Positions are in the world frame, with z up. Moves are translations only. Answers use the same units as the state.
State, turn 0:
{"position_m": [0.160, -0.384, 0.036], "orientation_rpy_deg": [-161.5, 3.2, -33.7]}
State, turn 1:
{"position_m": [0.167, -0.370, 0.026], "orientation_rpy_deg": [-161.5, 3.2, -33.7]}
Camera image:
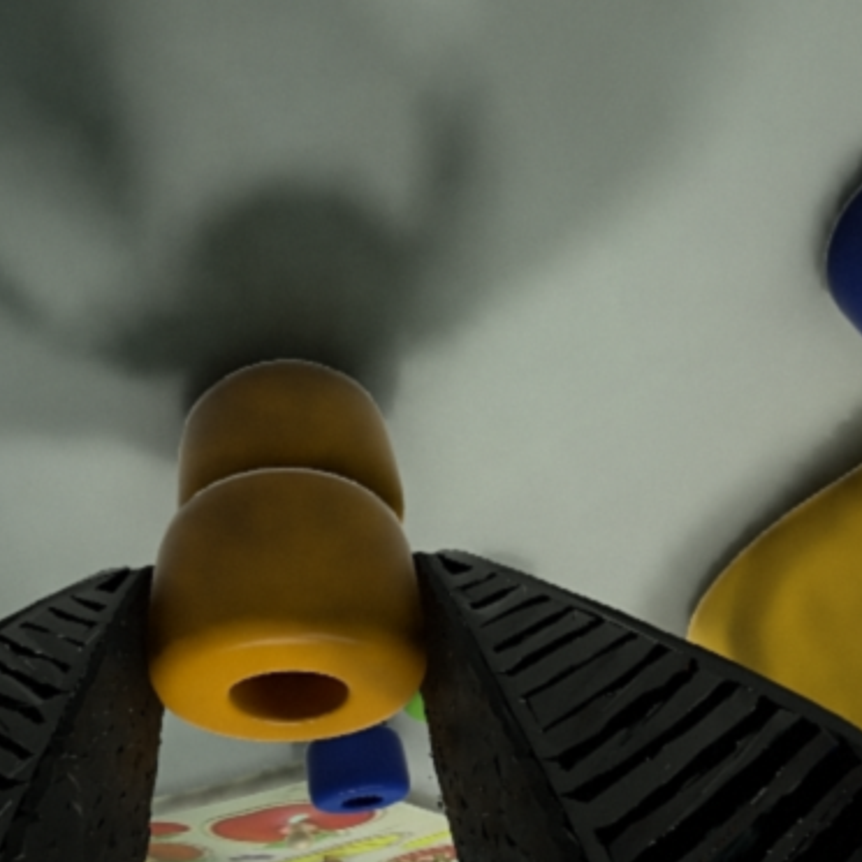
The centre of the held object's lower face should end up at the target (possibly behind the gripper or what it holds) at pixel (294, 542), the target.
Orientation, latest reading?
[-161.5, 3.2, -33.7]
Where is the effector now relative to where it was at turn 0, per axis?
[0.007, 0.014, -0.010]
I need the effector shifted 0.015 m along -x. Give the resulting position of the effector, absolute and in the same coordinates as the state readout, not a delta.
[0.152, -0.370, 0.026]
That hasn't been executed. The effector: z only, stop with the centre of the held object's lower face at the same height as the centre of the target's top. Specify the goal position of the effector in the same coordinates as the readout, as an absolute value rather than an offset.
[0.167, -0.370, 0.024]
